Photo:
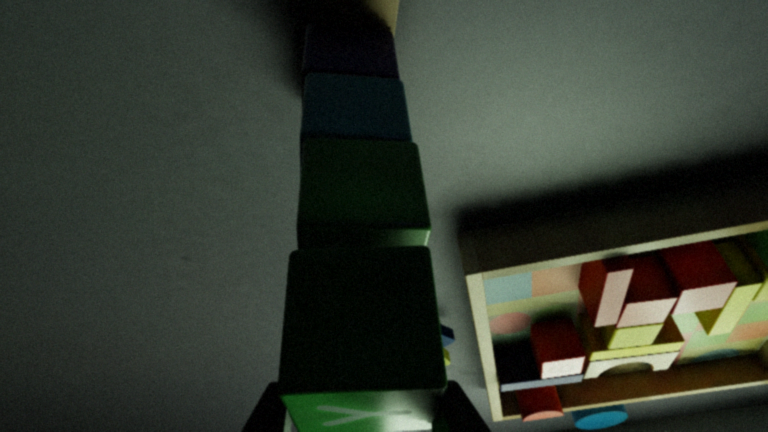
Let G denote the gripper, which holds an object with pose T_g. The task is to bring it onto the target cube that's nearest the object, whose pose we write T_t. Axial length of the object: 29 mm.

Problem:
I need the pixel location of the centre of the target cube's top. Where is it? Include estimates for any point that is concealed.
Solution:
[361, 266]
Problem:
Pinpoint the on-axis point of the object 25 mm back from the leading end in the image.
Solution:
[364, 392]
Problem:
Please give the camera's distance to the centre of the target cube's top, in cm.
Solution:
11.2 cm
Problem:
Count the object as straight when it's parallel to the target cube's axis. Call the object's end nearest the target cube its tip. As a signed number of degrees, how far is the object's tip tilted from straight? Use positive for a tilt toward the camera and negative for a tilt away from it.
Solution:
+4°
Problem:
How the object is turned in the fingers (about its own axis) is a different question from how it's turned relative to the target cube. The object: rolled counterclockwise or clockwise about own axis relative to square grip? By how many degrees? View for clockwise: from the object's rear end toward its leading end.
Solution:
counterclockwise, 5°
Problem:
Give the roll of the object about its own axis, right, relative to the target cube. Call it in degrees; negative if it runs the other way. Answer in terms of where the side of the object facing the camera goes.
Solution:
-5
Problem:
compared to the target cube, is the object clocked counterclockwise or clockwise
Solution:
counterclockwise
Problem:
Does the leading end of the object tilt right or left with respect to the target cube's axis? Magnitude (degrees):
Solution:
0°
